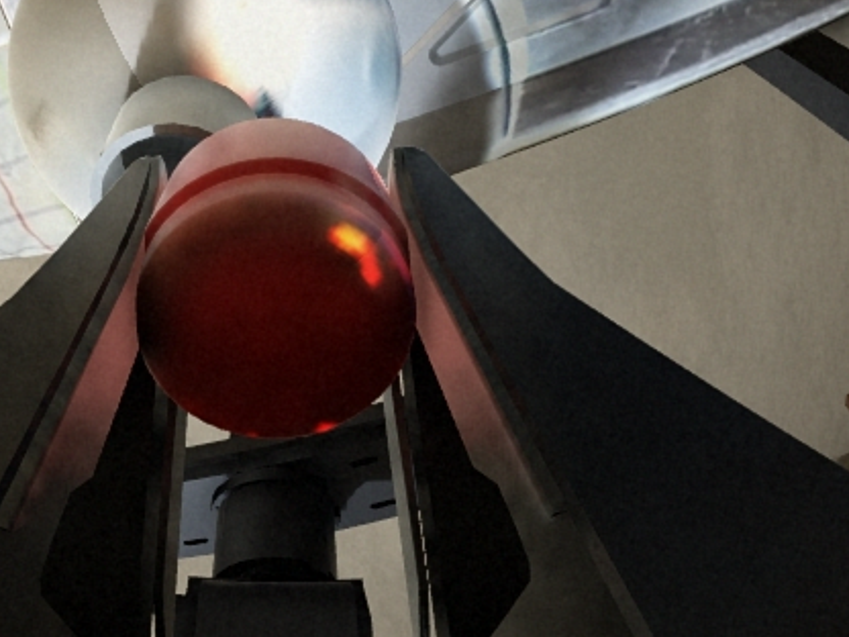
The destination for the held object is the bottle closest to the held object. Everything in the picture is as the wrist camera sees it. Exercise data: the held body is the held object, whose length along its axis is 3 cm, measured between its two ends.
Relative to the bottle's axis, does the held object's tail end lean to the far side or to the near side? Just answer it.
near side

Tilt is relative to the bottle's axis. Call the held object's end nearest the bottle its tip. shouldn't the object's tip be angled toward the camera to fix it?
yes

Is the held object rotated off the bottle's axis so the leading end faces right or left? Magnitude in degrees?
1 degree right

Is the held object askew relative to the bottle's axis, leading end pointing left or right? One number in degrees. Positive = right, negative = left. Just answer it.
1

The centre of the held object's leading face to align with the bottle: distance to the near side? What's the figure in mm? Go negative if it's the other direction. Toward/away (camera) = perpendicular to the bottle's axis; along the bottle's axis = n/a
-1.6

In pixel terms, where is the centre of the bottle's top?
(175, 201)

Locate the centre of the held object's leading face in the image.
(275, 226)

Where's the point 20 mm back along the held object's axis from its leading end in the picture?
(275, 289)

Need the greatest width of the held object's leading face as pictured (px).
229

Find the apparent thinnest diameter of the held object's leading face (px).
212

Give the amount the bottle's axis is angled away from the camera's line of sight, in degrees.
31

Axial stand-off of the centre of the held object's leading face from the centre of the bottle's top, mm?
5.8 mm

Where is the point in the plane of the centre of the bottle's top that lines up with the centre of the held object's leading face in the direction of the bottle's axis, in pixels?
(275, 202)

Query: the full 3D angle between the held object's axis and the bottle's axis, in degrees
14
